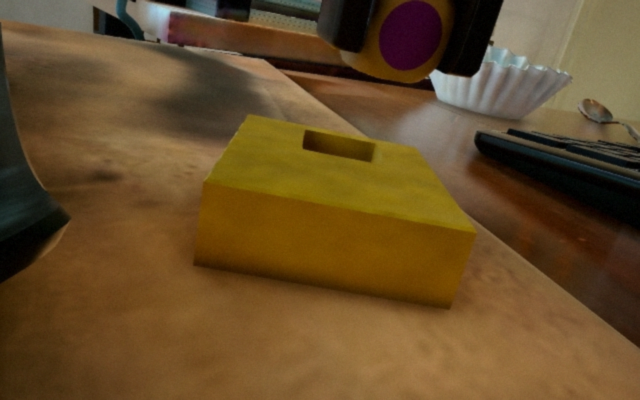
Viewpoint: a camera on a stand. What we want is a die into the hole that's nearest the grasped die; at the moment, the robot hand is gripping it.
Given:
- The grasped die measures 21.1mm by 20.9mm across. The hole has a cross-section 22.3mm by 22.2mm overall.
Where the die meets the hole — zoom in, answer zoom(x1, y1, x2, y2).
zoom(210, 0, 480, 270)
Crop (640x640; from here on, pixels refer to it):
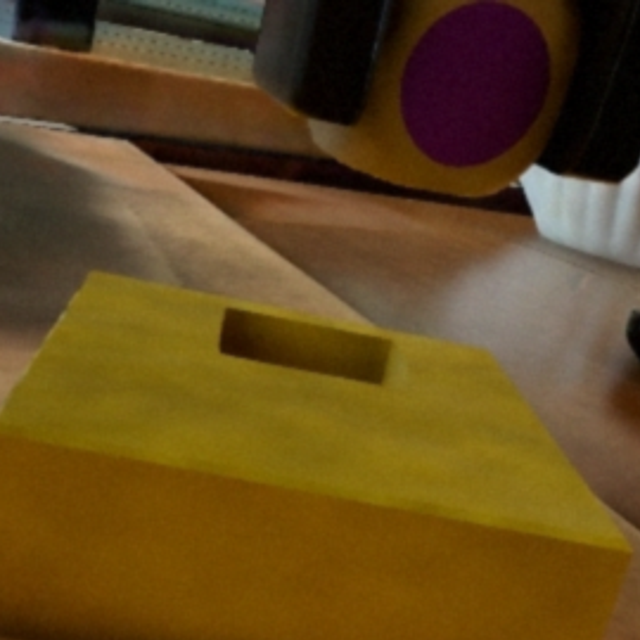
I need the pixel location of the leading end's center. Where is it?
x=405, y=164
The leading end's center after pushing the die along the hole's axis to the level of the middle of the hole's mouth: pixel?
x=356, y=368
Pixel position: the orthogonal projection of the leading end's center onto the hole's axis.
x=358, y=150
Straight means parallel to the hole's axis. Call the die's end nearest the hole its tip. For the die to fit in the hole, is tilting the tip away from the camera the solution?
No
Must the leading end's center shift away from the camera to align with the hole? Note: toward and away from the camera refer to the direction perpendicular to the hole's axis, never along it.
Yes
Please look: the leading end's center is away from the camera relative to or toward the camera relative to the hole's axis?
Toward
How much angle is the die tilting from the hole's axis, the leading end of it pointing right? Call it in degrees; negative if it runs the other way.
-3
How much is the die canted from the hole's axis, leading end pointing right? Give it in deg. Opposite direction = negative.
-3
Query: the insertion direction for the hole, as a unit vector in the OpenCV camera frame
[-0.20, 0.91, 0.36]
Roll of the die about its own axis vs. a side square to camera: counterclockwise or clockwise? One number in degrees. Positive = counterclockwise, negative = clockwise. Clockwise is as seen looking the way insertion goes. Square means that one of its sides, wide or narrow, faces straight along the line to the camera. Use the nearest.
24
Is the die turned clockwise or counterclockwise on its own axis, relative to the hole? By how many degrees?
Counterclockwise, 15 deg
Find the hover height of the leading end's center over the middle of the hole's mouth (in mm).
22.6 mm
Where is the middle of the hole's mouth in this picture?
x=313, y=346
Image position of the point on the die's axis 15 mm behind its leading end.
x=449, y=16
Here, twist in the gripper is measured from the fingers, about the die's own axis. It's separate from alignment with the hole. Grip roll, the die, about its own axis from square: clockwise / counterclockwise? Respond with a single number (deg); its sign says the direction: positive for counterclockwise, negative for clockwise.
6
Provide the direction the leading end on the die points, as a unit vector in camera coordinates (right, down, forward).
[-0.23, 0.85, 0.48]
